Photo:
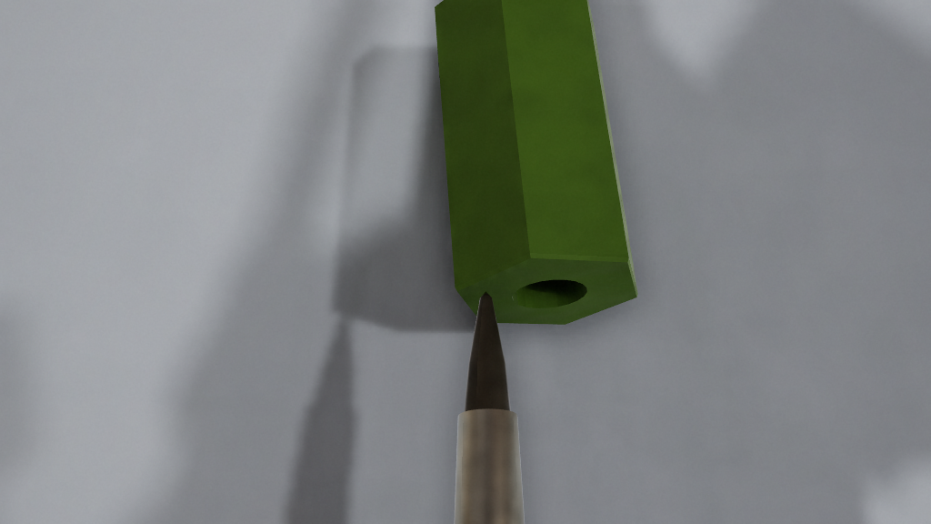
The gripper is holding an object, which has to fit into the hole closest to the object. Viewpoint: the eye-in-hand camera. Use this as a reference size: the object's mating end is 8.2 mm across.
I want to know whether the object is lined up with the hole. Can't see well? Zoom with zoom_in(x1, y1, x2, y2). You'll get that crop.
zoom_in(250, 90, 650, 490)
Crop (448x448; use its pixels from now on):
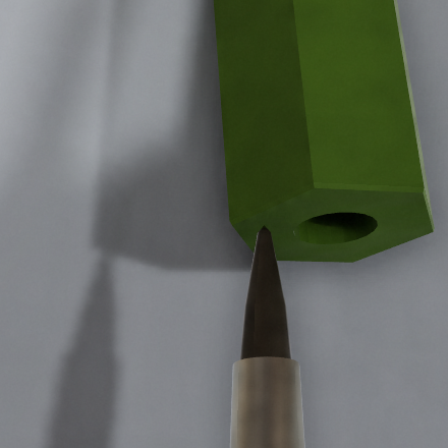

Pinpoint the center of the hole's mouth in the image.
(335, 228)

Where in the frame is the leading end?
(264, 225)

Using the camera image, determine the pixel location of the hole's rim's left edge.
(293, 233)

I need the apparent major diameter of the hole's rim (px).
84

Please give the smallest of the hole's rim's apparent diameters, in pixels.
31

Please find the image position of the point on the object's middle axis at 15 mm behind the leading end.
(266, 348)

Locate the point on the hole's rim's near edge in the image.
(335, 212)

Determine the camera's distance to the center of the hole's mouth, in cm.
12.4 cm

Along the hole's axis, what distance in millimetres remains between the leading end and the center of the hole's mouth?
1.2 mm

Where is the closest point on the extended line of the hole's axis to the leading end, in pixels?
(336, 237)

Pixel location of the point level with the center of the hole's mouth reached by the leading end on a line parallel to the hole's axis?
(263, 215)

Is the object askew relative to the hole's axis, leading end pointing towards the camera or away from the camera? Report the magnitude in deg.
1 degree towards

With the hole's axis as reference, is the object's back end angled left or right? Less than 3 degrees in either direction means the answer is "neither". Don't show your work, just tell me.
Left

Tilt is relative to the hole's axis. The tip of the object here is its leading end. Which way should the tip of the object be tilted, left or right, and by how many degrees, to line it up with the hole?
Left, 4 degrees

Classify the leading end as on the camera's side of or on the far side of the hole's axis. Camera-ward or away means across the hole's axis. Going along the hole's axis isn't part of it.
Camera's side

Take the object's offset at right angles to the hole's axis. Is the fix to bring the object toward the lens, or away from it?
Away from the lens, 6.6 mm.
